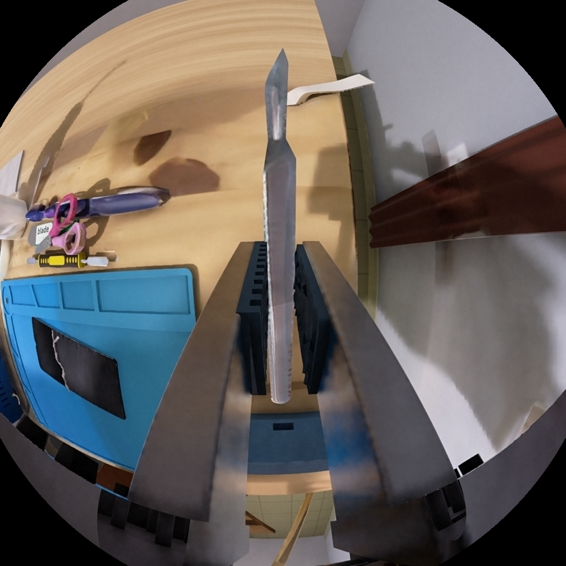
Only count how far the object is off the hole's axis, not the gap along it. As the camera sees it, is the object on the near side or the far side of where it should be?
the near side
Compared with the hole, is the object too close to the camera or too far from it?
Too close
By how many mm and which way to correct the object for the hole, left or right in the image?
1.5 mm right
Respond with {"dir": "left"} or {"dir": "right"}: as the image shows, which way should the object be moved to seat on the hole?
{"dir": "right"}
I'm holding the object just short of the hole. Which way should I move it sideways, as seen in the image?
Right.
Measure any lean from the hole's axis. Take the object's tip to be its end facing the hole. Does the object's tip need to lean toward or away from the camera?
It needs to lean away from the camera.
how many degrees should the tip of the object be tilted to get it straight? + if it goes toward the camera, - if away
-2.6°
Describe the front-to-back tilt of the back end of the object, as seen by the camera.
Leaning away from the camera
